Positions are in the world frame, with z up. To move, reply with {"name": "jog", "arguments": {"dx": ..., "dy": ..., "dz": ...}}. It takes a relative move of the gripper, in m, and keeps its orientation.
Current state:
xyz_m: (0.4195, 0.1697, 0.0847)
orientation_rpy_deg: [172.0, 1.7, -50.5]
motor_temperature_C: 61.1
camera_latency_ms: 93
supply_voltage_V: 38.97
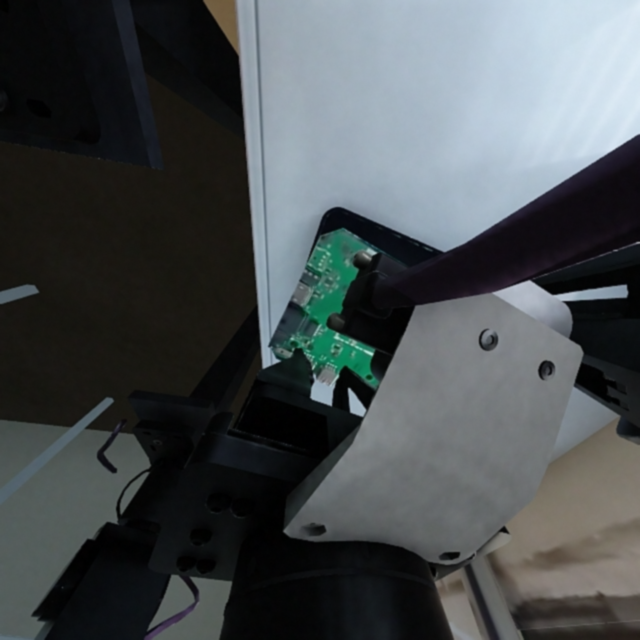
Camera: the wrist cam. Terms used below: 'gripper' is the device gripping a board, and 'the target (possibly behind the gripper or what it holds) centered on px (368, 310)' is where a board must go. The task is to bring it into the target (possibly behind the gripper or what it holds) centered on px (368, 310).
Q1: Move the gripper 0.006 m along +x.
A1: {"name": "jog", "arguments": {"dx": 0.0060, "dy": 0.0000, "dz": 0.0000}}
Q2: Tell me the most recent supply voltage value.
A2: 38.97 V
